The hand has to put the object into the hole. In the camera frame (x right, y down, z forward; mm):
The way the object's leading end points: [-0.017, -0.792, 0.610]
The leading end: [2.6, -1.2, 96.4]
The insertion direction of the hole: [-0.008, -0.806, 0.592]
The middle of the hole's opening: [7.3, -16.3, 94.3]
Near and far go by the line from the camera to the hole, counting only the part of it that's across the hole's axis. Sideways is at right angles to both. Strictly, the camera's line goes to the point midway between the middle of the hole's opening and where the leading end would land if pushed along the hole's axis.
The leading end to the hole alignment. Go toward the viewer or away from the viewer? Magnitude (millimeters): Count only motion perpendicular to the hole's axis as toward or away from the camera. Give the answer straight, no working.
10.2 mm toward
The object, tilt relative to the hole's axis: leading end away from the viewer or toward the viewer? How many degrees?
1° away
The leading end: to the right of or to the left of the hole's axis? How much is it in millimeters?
5.6 mm left
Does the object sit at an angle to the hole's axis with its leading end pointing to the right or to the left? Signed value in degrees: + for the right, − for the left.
-1
